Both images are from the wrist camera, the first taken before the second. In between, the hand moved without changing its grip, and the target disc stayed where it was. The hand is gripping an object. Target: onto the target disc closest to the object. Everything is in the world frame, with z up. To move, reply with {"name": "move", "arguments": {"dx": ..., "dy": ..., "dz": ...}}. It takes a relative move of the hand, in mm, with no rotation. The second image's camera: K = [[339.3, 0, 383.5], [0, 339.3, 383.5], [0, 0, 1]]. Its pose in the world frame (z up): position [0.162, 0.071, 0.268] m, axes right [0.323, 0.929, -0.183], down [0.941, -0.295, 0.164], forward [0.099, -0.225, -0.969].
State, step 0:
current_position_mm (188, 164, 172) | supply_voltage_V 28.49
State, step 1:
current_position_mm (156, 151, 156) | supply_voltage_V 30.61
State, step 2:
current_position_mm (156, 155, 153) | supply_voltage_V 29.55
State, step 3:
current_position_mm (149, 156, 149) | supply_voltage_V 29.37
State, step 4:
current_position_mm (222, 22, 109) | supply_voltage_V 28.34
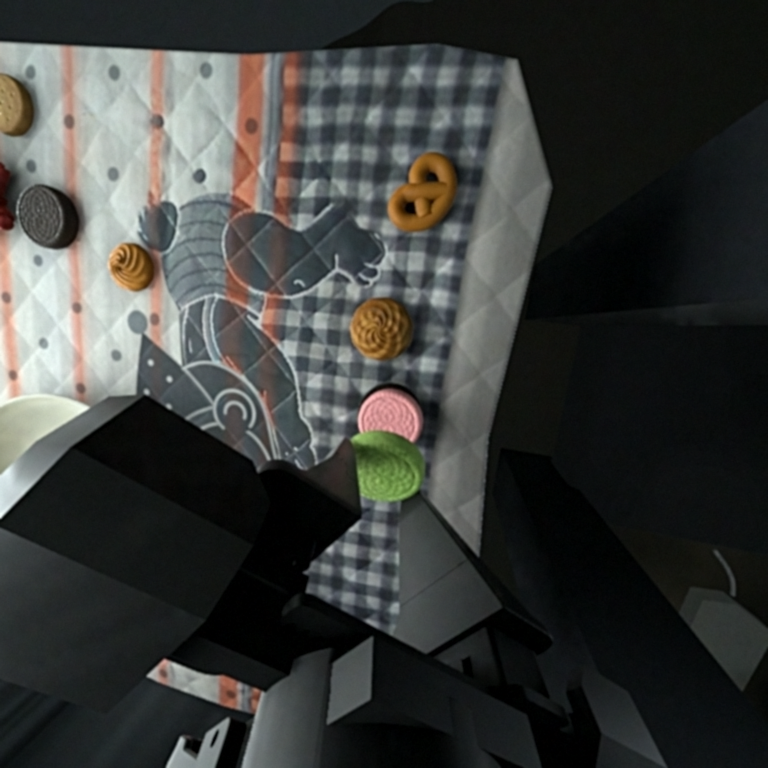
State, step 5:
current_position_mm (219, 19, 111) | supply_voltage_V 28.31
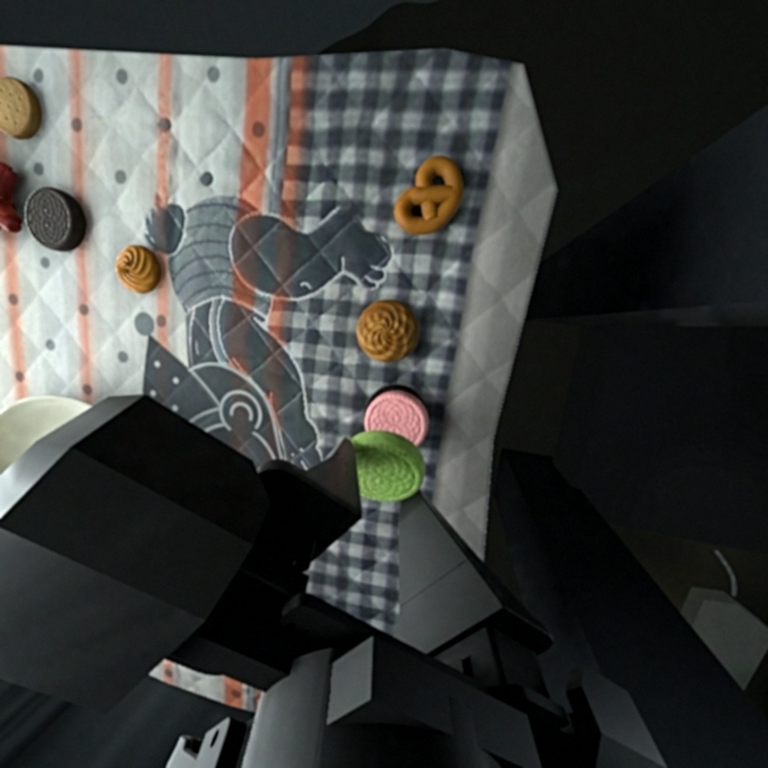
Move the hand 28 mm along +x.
{"name": "move", "arguments": {"dx": 28, "dy": 0, "dz": 0}}
